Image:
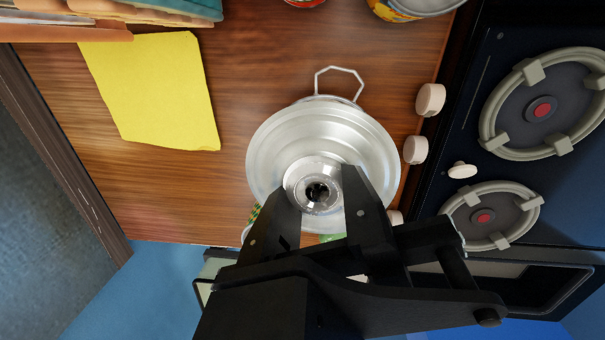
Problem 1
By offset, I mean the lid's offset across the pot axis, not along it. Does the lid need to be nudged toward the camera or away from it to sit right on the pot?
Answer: Away from it

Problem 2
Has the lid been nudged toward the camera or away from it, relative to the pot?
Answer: Toward it

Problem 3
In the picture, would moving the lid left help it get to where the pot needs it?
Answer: No

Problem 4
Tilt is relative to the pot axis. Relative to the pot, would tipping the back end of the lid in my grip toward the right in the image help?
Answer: Yes
